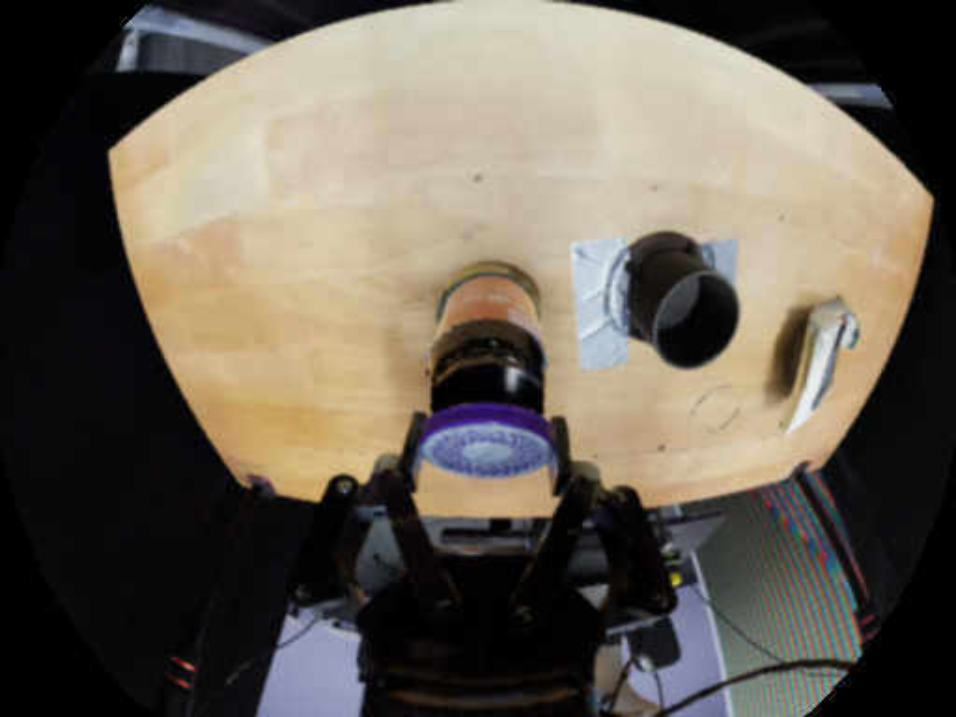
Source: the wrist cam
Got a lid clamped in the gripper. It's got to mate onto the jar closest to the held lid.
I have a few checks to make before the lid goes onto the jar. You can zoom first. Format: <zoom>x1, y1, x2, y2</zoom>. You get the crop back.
<zoom>380, 280, 610, 510</zoom>
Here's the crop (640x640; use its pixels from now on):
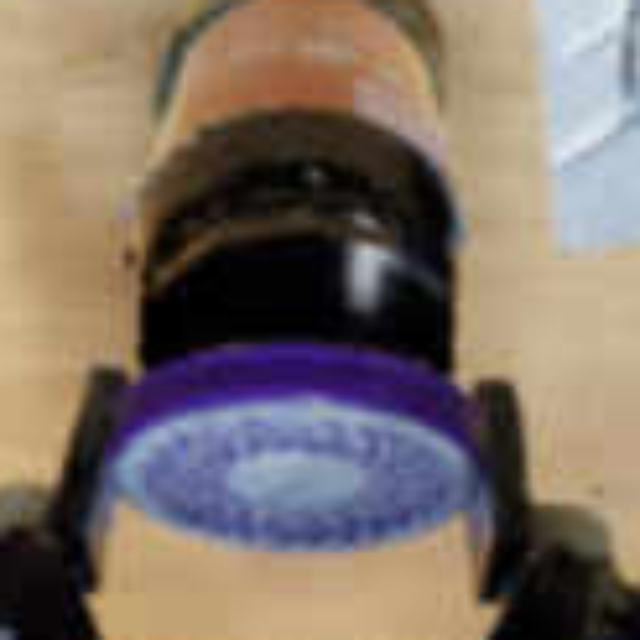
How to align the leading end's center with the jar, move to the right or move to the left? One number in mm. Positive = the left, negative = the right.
0.6
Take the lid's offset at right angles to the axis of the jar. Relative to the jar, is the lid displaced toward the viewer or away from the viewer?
Away from the viewer
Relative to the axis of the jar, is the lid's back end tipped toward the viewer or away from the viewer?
away
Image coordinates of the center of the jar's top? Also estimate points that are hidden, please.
(296, 363)
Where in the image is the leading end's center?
(297, 442)
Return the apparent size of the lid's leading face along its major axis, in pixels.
377 px
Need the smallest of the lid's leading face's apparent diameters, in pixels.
173 px
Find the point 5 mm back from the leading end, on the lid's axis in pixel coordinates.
(296, 467)
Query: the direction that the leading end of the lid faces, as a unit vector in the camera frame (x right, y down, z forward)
[0.04, -0.76, 0.65]
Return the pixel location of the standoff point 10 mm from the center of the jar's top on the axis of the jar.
(294, 400)
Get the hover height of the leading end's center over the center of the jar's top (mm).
15.6 mm
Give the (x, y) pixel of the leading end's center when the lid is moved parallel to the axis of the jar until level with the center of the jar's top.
(298, 381)
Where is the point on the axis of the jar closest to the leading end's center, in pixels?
(294, 423)
